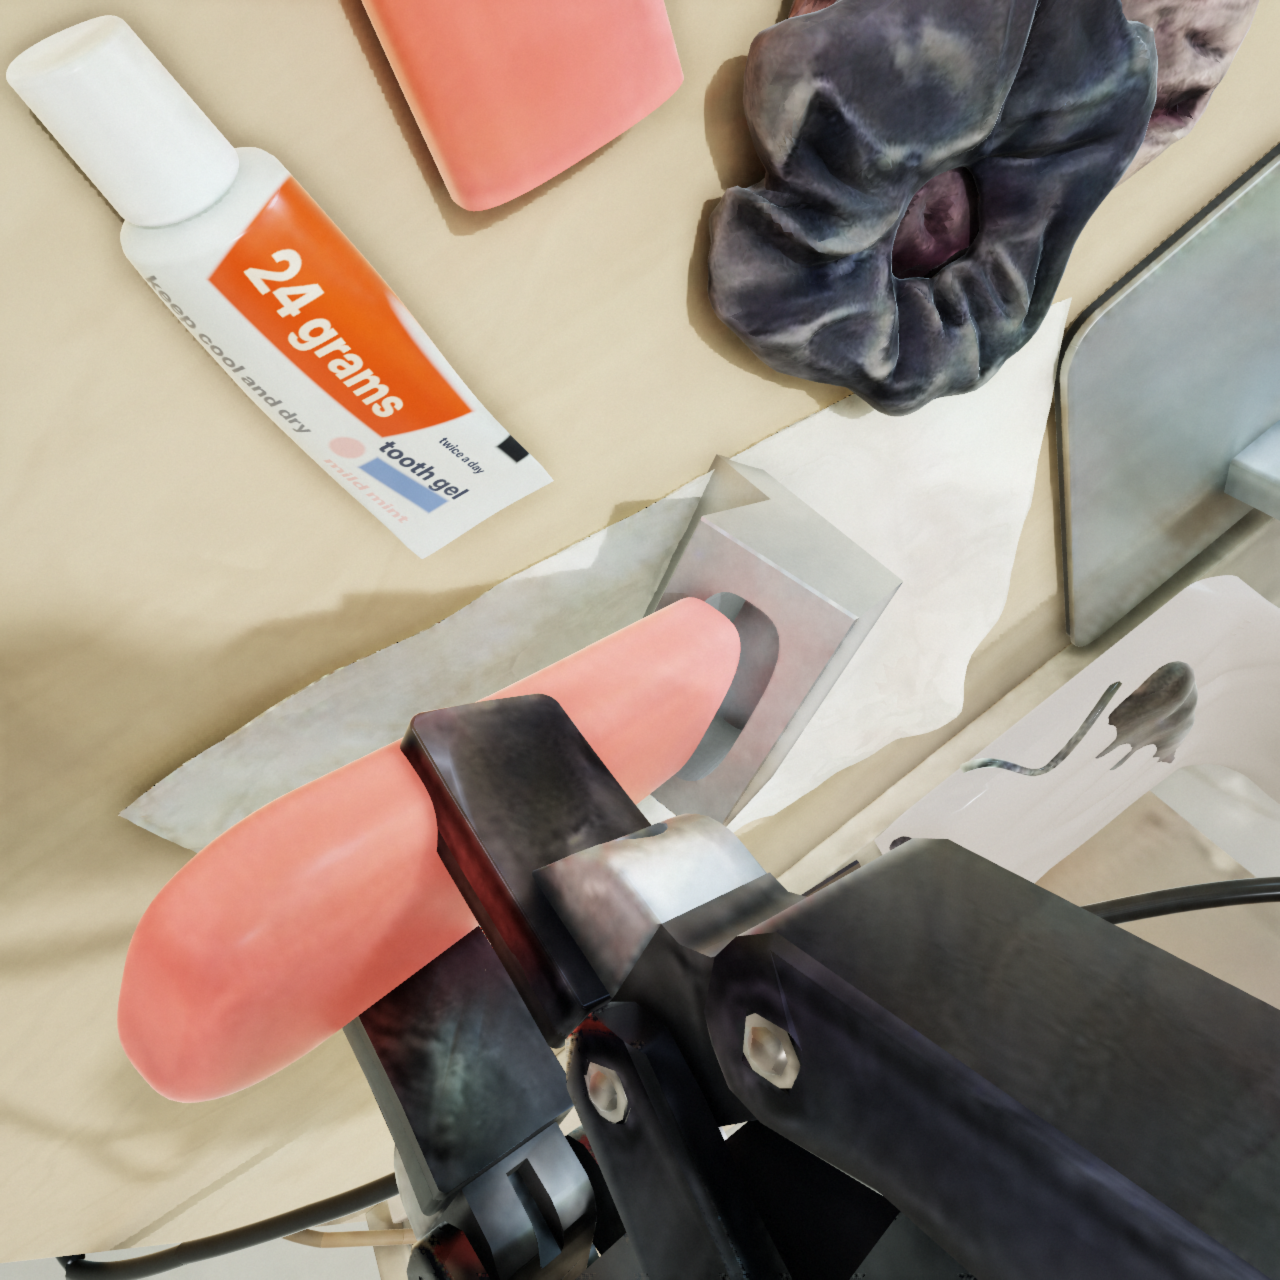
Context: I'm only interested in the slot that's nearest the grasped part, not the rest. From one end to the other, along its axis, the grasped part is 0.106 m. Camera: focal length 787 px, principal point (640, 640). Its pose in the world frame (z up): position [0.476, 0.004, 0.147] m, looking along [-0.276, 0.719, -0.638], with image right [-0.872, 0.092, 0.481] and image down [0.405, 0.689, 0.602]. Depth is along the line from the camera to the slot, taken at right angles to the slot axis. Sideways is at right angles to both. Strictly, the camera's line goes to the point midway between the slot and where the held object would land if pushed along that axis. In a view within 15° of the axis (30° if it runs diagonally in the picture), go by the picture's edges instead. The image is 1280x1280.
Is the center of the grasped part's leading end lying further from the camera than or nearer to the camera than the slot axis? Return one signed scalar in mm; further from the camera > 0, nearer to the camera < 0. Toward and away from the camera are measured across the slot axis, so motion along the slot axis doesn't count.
4.8
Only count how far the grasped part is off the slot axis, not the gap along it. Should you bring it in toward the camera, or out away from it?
In toward the camera
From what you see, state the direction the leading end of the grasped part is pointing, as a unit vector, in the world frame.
[-0.76, 0.48, -0.44]
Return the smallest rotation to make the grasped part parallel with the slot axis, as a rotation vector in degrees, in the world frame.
[0, 0, 0]
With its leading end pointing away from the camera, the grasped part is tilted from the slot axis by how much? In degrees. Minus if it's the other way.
0
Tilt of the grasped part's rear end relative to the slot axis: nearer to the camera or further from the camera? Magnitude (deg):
0 degrees
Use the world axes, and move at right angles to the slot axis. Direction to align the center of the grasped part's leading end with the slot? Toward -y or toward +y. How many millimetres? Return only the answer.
-y, 1.3 mm
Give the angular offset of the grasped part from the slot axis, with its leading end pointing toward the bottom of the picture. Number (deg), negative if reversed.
0
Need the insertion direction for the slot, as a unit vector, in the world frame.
[-0.75, 0.49, -0.44]
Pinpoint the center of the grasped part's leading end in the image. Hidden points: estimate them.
(675, 692)
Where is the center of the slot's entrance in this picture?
(707, 691)
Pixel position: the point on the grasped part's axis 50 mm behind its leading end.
(526, 789)
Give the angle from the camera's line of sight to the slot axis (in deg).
31 degrees
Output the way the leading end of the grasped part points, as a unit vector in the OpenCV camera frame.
[0.49, -0.24, 0.84]
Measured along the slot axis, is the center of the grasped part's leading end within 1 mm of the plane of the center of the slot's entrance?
no
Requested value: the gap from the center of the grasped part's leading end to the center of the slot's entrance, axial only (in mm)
2.7 mm
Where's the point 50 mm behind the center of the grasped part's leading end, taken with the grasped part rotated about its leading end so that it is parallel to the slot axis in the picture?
(527, 788)
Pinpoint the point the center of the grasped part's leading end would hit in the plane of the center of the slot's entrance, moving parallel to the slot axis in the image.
(681, 689)
